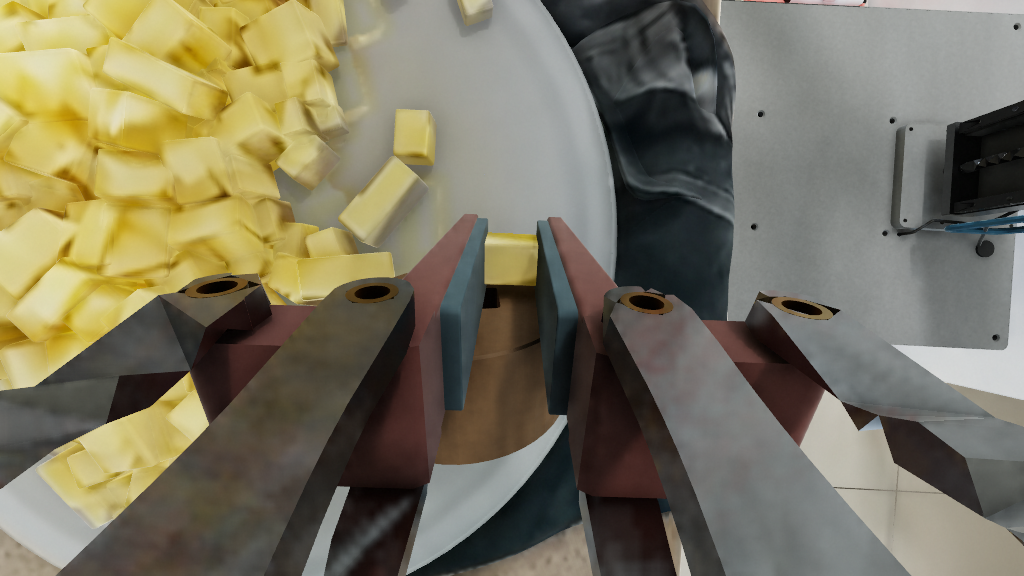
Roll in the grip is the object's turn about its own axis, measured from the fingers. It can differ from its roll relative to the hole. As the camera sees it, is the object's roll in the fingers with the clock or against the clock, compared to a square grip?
against the clock
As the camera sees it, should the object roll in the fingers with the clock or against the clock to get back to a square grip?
with the clock
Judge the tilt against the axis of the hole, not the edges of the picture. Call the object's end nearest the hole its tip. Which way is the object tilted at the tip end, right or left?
Left
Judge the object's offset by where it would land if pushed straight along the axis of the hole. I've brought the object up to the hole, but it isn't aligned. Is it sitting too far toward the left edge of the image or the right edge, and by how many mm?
The right edge, 13.2 mm
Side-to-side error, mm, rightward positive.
13.2 mm
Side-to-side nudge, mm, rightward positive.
-13.2 mm
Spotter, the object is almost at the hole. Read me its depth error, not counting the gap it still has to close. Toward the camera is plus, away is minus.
-2.2 mm
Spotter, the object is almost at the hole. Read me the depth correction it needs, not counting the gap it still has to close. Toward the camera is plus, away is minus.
+2.2 mm
